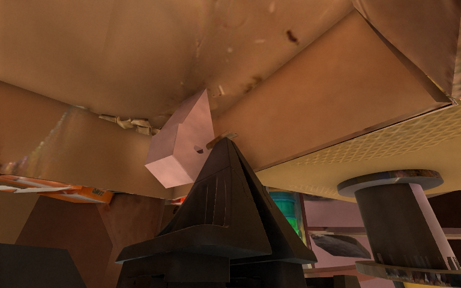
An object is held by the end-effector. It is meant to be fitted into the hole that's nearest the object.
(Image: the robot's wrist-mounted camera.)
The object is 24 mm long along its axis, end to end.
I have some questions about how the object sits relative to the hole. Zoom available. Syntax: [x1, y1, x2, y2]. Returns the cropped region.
[140, 90, 240, 190]
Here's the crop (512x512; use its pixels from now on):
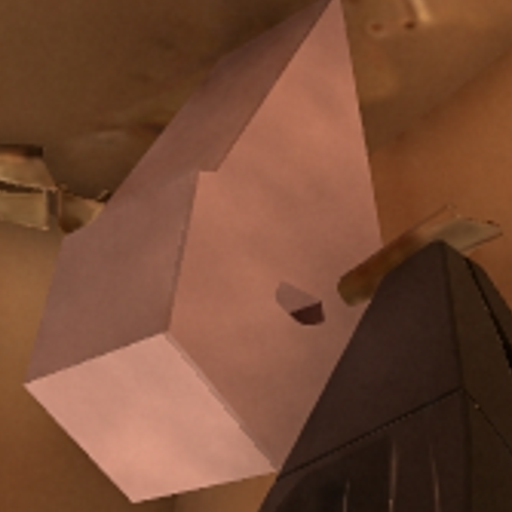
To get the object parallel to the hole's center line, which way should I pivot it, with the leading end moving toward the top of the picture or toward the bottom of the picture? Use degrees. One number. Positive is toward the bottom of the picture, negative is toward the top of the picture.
-7
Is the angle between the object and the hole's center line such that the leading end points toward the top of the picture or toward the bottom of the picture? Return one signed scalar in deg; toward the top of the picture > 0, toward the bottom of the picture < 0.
-7
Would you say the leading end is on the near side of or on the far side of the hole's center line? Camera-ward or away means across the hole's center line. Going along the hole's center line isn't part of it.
Far side
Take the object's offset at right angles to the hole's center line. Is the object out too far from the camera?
Yes
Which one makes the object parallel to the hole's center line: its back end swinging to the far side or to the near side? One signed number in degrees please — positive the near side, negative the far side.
19
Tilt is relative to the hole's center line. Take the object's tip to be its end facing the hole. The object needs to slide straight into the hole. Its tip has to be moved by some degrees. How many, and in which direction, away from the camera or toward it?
19 degrees, away from the camera.
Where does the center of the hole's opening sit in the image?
x=300, y=306
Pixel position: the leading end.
x=342, y=293
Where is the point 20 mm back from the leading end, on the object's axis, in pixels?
x=469, y=229
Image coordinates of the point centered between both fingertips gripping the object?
x=439, y=262
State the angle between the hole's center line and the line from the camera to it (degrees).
47 degrees
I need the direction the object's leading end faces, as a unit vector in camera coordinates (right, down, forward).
[-0.87, 0.43, 0.23]
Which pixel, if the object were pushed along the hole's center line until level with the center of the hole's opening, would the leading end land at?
x=334, y=296
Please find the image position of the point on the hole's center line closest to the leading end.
x=308, y=303
